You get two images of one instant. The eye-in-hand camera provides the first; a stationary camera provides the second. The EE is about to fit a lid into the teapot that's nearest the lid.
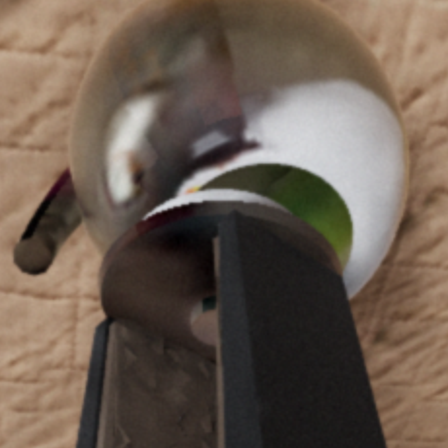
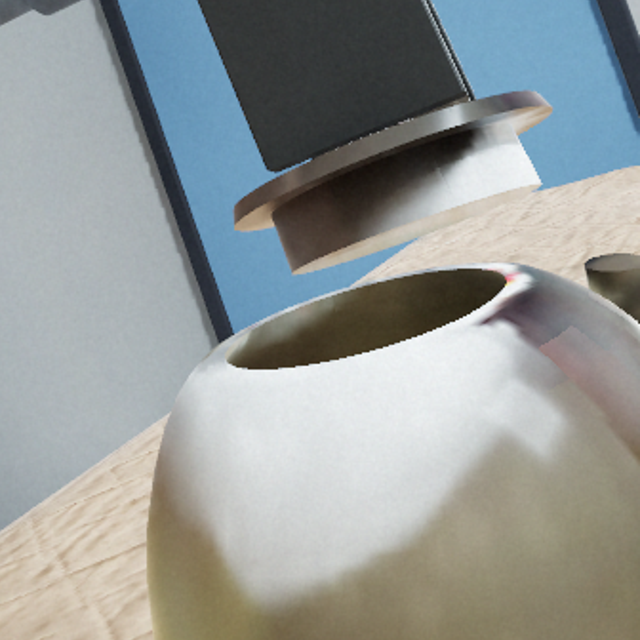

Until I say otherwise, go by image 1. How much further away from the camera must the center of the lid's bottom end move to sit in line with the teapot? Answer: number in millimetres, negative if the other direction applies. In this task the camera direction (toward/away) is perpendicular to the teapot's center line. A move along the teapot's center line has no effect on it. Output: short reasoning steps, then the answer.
Image 1: leading end at x=219, y=256, teapot at x=261, y=247
Image 2: leading end at x=413, y=231, teapot at x=360, y=316
Let g be the gap along the axis, d the offset away from image 1's camera, and s the offset to the right in image 1
s ≈ -8.8 mm
In image 1 it looks -0.3 mm out along the axis: 0.56 g + 0.83 d + 0.04 s = -0.3
In image 2 it looks 9.1 mm out along the axis: 0.98 g + 0.16 d - 0.15 s = 9.1
Solving: g = 8.9 mm, d = -5.9 mm
=> 5.9

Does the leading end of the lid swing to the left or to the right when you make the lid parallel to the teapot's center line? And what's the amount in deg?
7 degrees left

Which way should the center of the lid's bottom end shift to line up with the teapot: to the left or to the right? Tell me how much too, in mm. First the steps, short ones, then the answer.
Leading end at x=219, y=256, teapot at x=261, y=247
Gap along the axis ≈ 9.0 mm
Pushed straight in, it lands at x=215, y=232
Its miss has a component of 41.9 px to the left
Scale that way ≈ 4.78 px/mm
Offset = 41.9 / 4.78 = 8.8 mm
=> 8.8 mm right

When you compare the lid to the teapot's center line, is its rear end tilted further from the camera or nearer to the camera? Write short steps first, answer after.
If it were straight, the lid would be seen about 34° from end-on
It's seen about 47° from end-on
Its rear end leans 47 - 34 = 13° further from the camera, so its leading end points nearer to the camera
=> Further
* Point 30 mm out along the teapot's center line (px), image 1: x=287, y=339
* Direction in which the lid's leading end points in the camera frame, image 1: [-0.04, -0.71, 0.71]
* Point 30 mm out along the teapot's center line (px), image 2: x=288, y=114
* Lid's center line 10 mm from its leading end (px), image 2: x=384, y=165
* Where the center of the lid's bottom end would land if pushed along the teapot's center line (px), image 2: x=434, y=292

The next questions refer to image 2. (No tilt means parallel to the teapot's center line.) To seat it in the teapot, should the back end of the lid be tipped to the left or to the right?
right

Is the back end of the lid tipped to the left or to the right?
left
